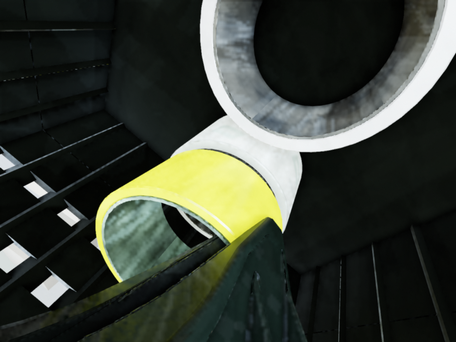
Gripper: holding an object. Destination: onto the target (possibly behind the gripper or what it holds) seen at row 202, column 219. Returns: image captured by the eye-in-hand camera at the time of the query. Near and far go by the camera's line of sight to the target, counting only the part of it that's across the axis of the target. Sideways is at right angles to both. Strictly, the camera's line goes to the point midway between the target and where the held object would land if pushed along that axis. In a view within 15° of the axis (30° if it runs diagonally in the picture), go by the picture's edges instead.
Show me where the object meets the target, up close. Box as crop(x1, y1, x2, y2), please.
crop(100, 100, 340, 340)
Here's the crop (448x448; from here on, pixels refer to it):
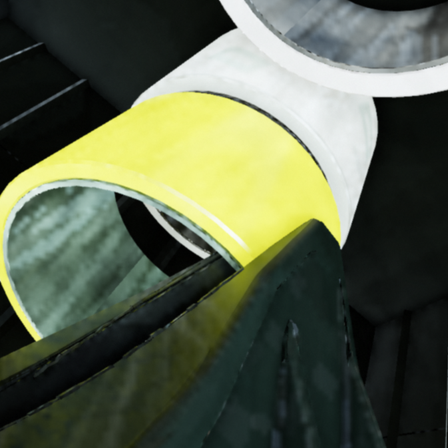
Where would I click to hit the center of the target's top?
(223, 191)
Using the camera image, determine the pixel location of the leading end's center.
(208, 216)
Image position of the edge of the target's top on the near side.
(284, 106)
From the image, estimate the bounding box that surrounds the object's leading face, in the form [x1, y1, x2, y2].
[99, 92, 341, 316]
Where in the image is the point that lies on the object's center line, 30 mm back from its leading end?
(162, 278)
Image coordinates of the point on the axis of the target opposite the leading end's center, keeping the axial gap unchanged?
(207, 214)
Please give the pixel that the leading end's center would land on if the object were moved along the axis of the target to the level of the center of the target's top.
(224, 193)
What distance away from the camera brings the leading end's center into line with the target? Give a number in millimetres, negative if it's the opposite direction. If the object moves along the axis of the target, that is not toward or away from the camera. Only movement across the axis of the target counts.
-1
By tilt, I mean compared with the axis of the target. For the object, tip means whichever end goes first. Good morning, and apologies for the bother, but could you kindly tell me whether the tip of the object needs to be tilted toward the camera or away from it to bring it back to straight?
Toward
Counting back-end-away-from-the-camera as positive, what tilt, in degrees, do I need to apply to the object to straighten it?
9 degrees
